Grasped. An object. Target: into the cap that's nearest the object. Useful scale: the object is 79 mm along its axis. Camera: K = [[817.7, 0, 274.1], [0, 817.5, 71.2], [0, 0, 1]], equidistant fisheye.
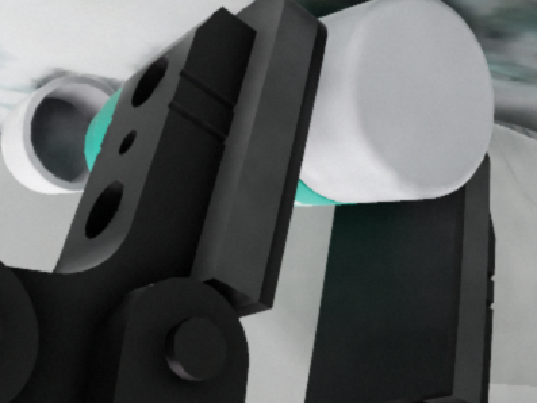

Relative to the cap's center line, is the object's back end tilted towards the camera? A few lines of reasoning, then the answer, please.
Leading end at [130, 149]
50 mm back along its center line: [280, 121]
If it were straight, that would be at [253, 123]
The difference has a component of 27.6 px away from the camera
At about 6.26 px/mm, that's 27.6 / 6.26 = 4.4 mm
Its back end leans asin(4.4 / 50) = 5° that way, so its leading end points towards the camera
So: no
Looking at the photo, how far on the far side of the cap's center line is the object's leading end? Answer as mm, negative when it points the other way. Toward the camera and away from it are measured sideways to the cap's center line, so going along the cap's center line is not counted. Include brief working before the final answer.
Leading end at [130, 149], cap at [78, 132]
Gap along the axis ≈ 14.4 mm
Pushed straight in, it lands at [107, 154]
Its miss has a component of 22.3 px away from the camera
Scale that way ≈ 4.56 px/mm
Offset = 22.3 / 4.56 = 4.9 mm
So: 4.9
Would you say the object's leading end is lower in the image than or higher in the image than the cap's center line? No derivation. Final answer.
lower
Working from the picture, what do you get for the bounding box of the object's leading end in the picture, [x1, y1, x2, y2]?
[84, 99, 174, 199]
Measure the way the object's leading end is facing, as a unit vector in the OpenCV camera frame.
[-0.57, 0.16, 0.81]
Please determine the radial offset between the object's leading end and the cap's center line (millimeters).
7.6
